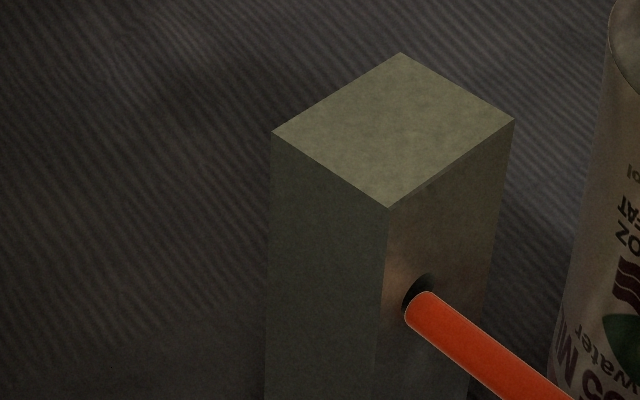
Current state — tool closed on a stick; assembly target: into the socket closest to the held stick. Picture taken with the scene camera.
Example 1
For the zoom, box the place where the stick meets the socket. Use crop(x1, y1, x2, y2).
crop(350, 210, 540, 400)
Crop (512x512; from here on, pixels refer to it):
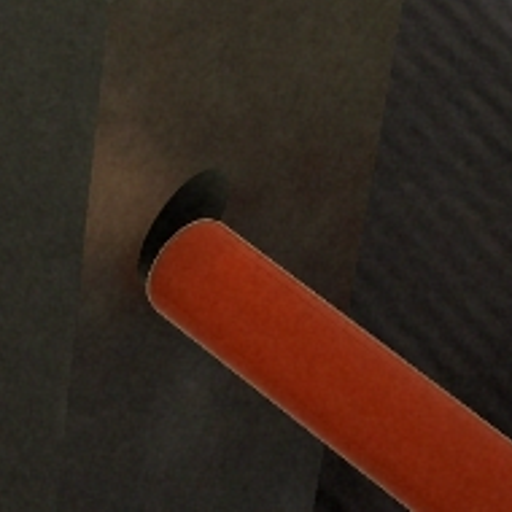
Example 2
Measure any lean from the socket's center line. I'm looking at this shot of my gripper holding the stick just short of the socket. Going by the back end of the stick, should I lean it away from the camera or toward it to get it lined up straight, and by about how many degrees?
Away from the camera, 9.7°
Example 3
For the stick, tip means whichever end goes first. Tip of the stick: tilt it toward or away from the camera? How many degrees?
Toward, 9.7°
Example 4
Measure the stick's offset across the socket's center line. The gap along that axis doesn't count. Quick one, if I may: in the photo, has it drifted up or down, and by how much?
Down, 2.2 mm
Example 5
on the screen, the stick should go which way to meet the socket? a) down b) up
b
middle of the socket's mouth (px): [183, 227]
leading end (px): [186, 264]
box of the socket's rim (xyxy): [137, 167, 229, 287]
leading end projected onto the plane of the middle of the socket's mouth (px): [167, 251]
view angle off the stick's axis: 56.9°
